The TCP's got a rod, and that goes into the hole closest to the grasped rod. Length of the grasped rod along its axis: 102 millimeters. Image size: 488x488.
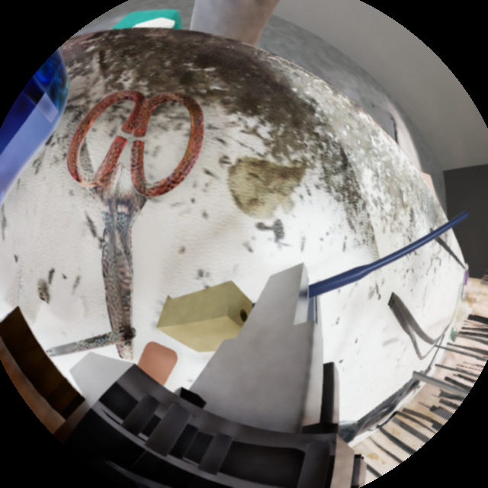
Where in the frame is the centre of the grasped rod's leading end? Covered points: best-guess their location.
[255, 308]

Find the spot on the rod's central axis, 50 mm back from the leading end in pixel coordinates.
[368, 268]

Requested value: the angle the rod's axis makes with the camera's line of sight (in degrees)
59°

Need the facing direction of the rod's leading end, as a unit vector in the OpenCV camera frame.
[-0.80, 0.39, 0.45]

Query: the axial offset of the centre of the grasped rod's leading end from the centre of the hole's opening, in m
0.0054 m

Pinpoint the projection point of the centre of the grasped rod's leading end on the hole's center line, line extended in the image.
[254, 313]

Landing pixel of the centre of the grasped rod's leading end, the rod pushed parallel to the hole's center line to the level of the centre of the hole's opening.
[244, 310]

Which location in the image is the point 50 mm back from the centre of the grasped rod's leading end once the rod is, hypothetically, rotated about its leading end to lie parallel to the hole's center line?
[366, 270]

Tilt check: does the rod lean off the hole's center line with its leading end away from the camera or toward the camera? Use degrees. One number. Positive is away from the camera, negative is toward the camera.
7

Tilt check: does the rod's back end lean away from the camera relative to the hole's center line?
No

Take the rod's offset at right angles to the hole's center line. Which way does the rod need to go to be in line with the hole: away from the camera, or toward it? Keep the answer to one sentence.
It needs to go toward the camera.

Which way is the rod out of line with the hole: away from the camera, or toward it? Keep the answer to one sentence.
It is out of line away from the camera.
